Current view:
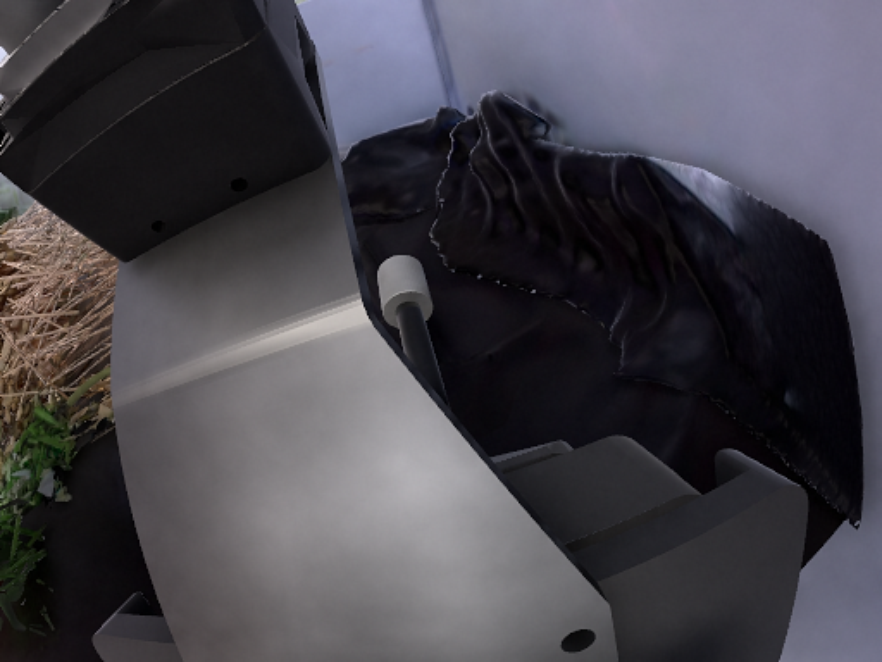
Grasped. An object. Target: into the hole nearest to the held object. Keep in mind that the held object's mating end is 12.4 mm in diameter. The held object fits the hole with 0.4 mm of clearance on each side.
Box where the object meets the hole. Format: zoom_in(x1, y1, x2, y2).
zoom_in(340, 200, 520, 380)
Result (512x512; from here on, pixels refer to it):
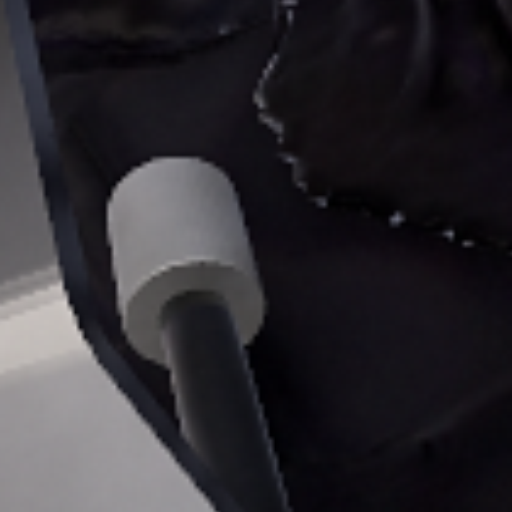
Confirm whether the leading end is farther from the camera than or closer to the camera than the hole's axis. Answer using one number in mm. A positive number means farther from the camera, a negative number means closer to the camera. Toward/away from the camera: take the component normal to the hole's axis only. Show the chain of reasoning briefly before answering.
Leading end at (199,331), hole at (194,316)
Gap along the axis ≈ 13.3 mm
Pushed straight in, it lands at (188,278)
Its miss has a component of 39.1 px closer to the camera
Scale that way ≈ 4.25 px/mm
Offset = 39.1 / 4.25 = 9.2 mm
Answer: -9.2
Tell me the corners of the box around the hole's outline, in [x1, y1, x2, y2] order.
[158, 288, 230, 343]
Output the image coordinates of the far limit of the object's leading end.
(205,357)
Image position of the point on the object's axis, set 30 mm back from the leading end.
(233,470)
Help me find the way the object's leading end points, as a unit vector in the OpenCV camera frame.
[-0.22, -0.70, 0.68]
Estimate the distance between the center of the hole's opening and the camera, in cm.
20.9 cm
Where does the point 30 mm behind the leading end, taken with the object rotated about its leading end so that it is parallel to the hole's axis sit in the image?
(230,472)
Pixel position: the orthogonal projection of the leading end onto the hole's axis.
(206,369)
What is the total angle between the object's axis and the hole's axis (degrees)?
1°
